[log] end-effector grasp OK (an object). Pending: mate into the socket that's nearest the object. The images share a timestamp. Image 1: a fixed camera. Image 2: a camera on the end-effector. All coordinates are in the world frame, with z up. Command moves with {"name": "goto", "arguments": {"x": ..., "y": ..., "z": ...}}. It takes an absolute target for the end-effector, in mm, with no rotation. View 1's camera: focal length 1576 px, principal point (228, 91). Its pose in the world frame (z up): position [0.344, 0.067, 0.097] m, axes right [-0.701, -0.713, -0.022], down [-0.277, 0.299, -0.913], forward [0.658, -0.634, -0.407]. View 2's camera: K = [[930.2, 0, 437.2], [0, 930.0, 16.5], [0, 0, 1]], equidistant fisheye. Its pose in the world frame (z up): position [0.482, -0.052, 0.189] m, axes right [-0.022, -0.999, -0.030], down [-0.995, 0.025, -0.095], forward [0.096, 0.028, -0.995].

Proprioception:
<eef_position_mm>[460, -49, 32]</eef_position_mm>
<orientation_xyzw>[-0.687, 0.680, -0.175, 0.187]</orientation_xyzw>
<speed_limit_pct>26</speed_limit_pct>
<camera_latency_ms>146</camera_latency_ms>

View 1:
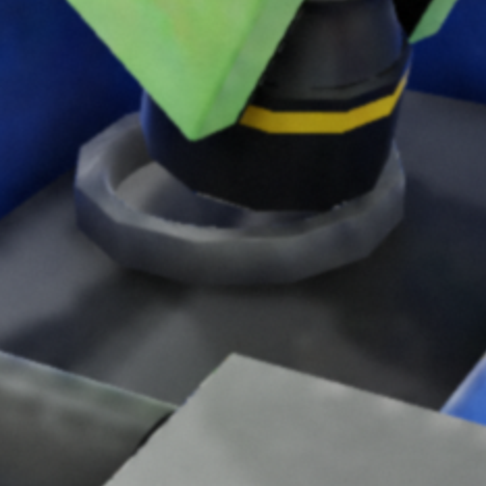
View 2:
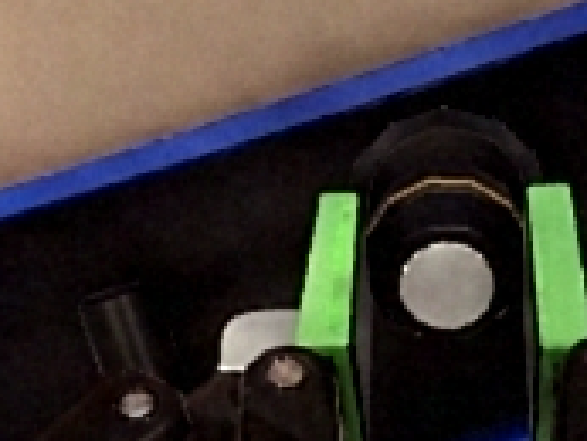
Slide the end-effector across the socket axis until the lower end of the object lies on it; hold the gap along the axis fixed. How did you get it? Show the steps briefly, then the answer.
Now at [460, -49, 32]
Move by [4, 0, 0]
x: 460 + 4 = 464
y: -49 + 0 = -49
z: 32 + 0 = 32
So: {"name": "goto", "arguments": {"x": 464, "y": -49, "z": 32}}

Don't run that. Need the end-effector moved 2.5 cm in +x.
{"name": "goto", "arguments": {"x": 485, "y": -49, "z": 32}}
